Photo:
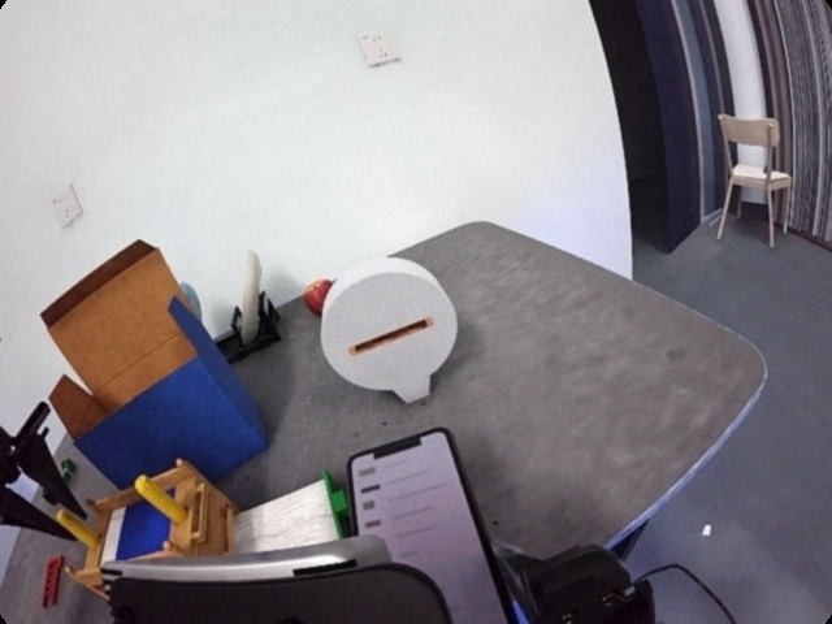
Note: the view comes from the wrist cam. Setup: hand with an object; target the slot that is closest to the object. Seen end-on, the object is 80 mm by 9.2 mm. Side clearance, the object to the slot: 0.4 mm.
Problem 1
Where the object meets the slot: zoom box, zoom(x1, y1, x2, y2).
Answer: zoom(200, 220, 580, 600)
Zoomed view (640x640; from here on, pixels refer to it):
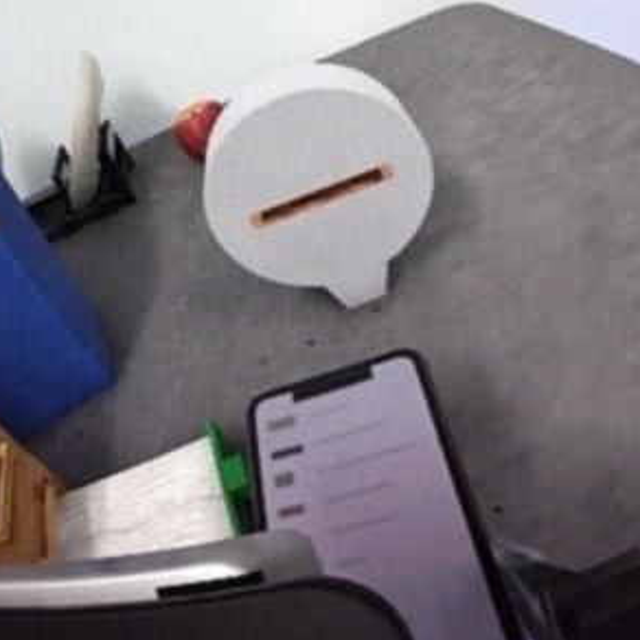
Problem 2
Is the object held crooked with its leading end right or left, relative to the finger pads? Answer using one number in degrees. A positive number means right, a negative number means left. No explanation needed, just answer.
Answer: 0
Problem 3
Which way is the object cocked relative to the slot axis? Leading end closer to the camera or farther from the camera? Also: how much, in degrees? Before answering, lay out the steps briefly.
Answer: If it were straight, the object would be seen about 49° from end-on
It's seen about 54° from end-on
Its rear end leans 54 - 49 = 5° farther from the camera, so its leading end points closer to the camera
=> closer, 5 deg
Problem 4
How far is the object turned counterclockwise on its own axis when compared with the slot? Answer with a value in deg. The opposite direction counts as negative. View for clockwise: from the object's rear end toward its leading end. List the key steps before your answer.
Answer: Across its leading end, its midline runs from [257, 397] to [409, 348]
Matched to the slot, that would run from [258, 397] to [409, 348]
So it's rolled about 0°
=> 0
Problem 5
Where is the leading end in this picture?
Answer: [332, 374]
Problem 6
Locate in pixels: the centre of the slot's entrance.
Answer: [321, 196]
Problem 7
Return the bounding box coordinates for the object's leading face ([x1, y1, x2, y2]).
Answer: [253, 343, 411, 401]
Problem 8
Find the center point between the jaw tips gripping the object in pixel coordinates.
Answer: [379, 590]
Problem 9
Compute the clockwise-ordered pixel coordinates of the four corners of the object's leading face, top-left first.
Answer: [253, 392], [406, 343], [411, 354], [261, 401]
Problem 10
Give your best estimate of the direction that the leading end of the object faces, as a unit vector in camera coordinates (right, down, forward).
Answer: [-0.19, -0.53, 0.82]
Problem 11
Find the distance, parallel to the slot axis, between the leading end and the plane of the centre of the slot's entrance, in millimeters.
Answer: Unclear from this far: about 116 to 154 mm. A closer look would settle it.
